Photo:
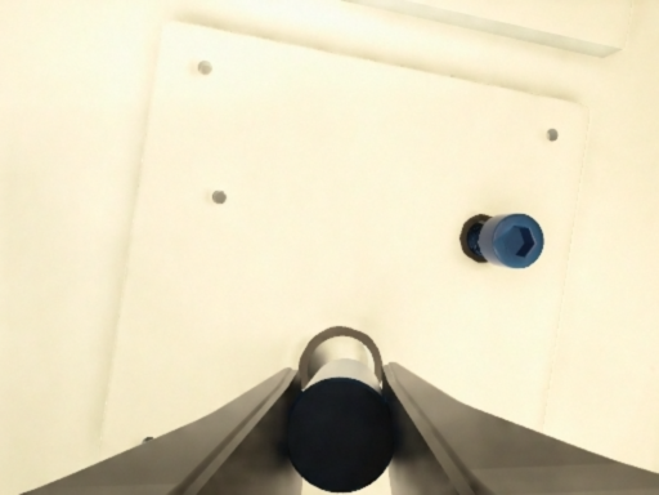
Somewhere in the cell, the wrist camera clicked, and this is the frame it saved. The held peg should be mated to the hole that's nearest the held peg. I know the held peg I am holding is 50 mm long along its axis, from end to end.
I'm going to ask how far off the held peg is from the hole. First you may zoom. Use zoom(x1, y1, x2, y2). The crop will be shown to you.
zoom(260, 205, 550, 495)
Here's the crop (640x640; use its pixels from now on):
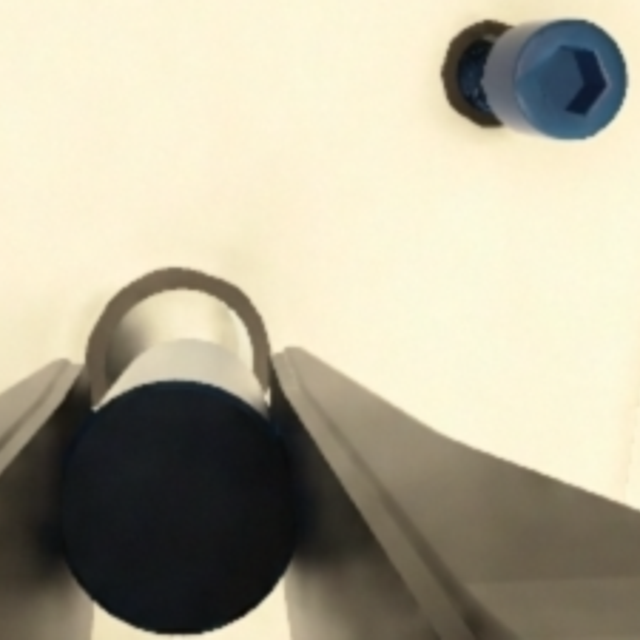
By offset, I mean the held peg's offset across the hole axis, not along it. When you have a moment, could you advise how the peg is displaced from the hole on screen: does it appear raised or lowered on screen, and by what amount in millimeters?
Lowered, 2 mm
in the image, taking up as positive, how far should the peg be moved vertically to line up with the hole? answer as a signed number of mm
+2 mm
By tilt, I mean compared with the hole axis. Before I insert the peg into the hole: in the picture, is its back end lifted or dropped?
Lifted
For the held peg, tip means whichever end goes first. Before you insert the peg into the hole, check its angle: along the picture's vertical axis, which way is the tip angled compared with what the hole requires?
Down
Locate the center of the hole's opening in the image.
(180,365)
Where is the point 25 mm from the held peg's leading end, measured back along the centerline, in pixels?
(184,452)
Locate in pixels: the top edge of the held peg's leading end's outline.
(188,338)
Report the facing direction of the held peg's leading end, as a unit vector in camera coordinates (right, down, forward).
[0.04, 0.13, 0.99]
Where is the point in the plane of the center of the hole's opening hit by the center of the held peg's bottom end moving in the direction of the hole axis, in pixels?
(163,382)
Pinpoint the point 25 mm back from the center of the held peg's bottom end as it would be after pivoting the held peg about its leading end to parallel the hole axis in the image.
(245,499)
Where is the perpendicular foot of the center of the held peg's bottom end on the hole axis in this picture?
(206,398)
